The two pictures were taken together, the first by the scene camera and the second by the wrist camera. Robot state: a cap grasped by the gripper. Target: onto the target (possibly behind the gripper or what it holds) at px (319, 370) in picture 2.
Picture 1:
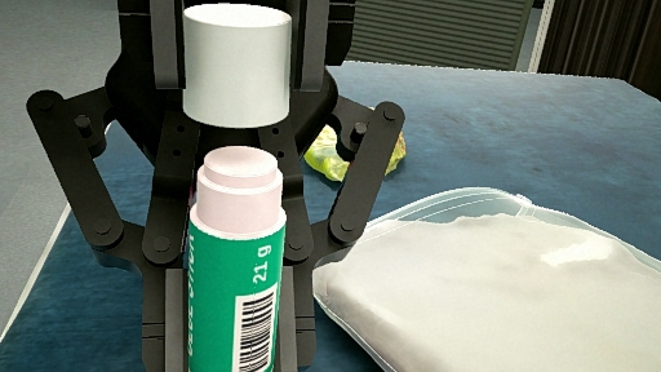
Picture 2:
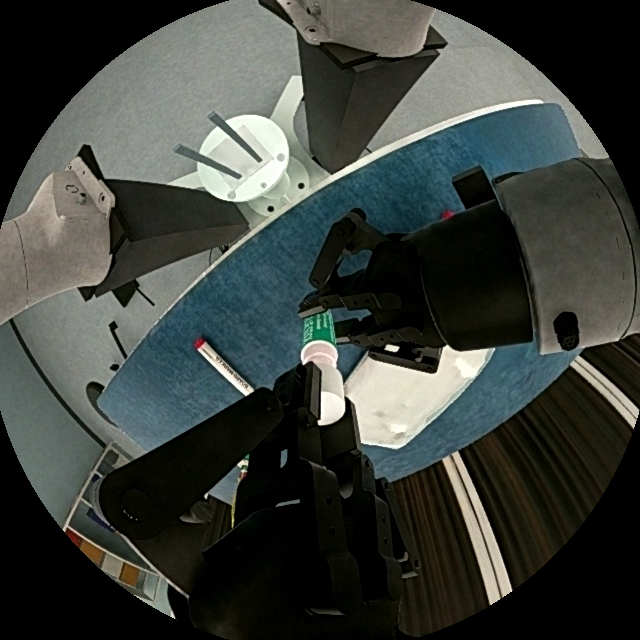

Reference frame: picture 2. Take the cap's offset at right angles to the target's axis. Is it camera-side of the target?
Yes.
